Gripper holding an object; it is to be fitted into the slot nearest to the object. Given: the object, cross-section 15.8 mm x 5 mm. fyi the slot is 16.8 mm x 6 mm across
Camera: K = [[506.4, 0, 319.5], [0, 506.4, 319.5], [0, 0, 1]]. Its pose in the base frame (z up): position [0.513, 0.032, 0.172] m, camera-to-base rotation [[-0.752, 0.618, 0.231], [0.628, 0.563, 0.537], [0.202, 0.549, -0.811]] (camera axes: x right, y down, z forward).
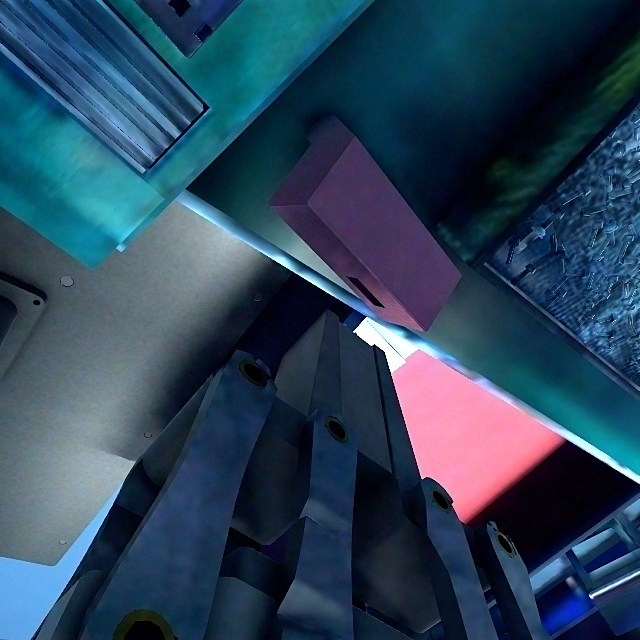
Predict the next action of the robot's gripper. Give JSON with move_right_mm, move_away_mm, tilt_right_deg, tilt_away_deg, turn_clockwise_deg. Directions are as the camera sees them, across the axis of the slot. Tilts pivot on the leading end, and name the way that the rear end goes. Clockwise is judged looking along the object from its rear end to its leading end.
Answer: {"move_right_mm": -0.2, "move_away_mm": -0.2, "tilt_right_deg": 1, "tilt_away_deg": -4, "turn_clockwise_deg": 7}
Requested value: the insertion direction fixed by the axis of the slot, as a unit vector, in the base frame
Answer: [-0.87, 0.00, -0.50]
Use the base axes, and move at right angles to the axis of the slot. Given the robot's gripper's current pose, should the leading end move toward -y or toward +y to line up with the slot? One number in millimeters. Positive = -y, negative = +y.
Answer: 0
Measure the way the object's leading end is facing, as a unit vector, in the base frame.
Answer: [-0.90, -0.03, -0.44]
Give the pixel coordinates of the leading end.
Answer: (345, 324)
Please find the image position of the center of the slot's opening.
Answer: (365, 292)
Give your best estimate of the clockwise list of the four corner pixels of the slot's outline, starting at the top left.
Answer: (345, 276), (356, 278), (385, 308), (374, 305)
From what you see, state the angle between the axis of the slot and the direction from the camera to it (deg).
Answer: 73
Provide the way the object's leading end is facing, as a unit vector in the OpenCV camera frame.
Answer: [0.57, -0.81, 0.13]
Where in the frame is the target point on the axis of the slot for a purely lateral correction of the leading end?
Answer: (344, 323)
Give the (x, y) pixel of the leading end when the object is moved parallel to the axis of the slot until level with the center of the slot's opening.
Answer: (366, 292)
